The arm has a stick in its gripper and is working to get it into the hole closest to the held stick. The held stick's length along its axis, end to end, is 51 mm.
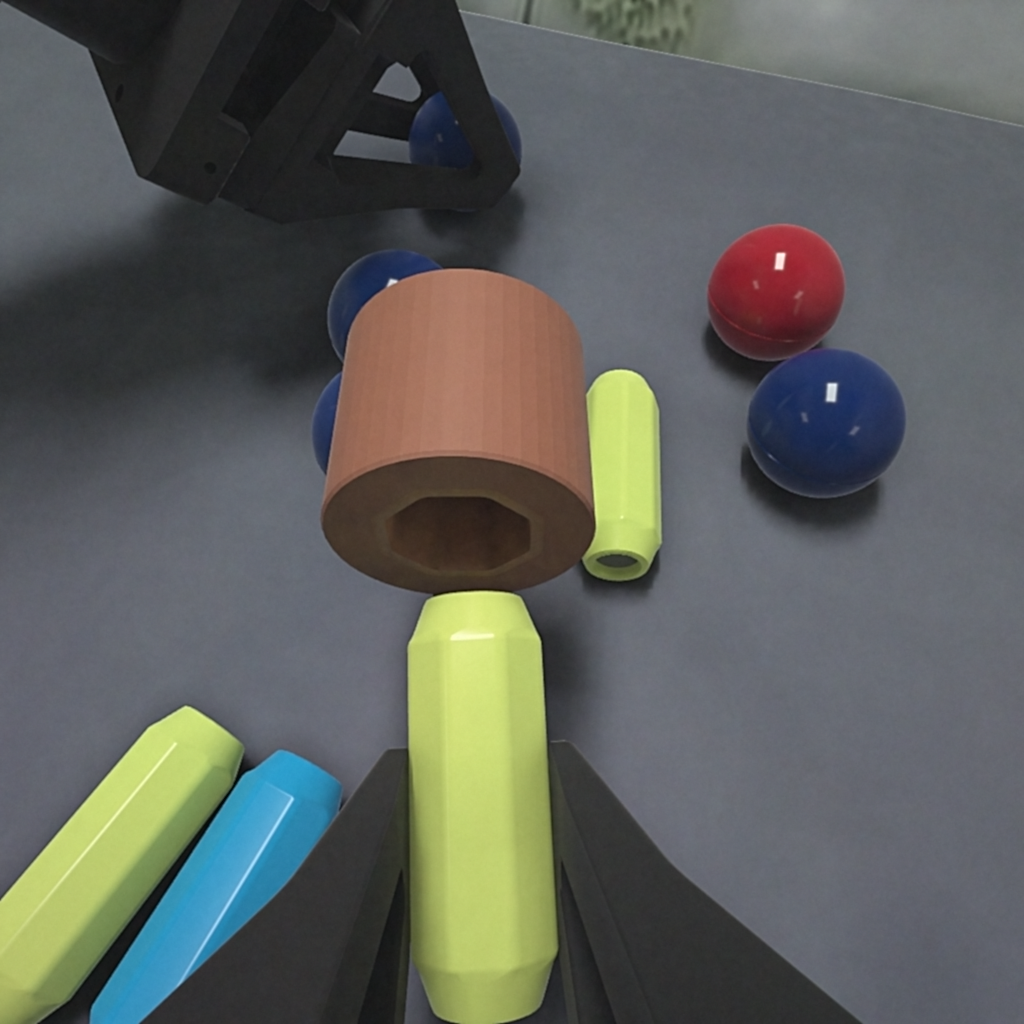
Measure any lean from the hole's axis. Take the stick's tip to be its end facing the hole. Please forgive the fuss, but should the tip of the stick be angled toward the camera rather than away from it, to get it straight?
No
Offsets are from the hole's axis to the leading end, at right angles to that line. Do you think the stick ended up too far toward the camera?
No
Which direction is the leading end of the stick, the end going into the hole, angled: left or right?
left
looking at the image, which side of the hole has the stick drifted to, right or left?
right
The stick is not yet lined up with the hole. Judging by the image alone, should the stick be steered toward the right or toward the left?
Toward the left
